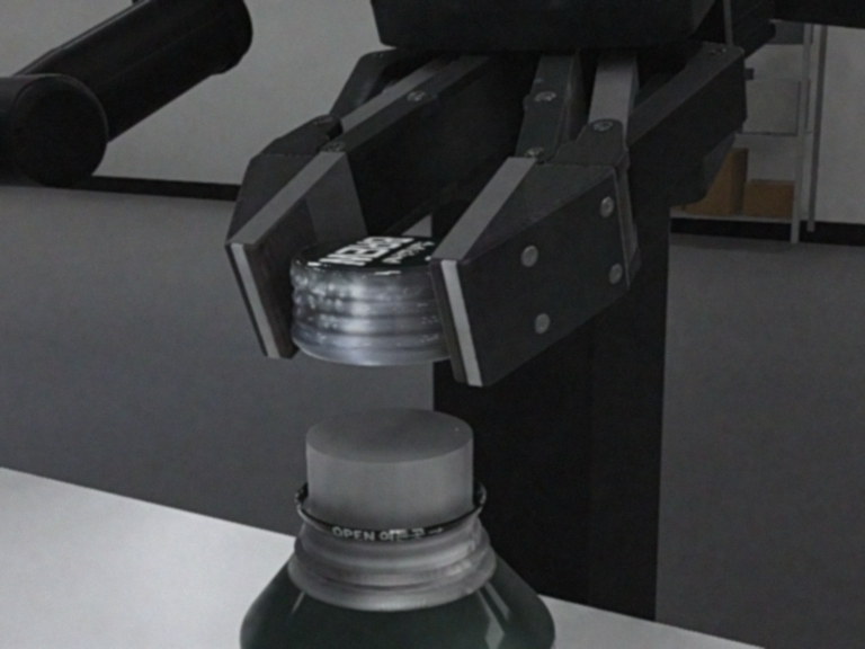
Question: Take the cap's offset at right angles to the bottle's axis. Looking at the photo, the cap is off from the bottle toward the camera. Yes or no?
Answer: Yes
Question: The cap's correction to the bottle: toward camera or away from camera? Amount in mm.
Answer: Away from camera, 2.3 mm.
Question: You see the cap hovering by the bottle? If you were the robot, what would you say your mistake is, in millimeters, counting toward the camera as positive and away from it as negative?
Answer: +2.3 mm
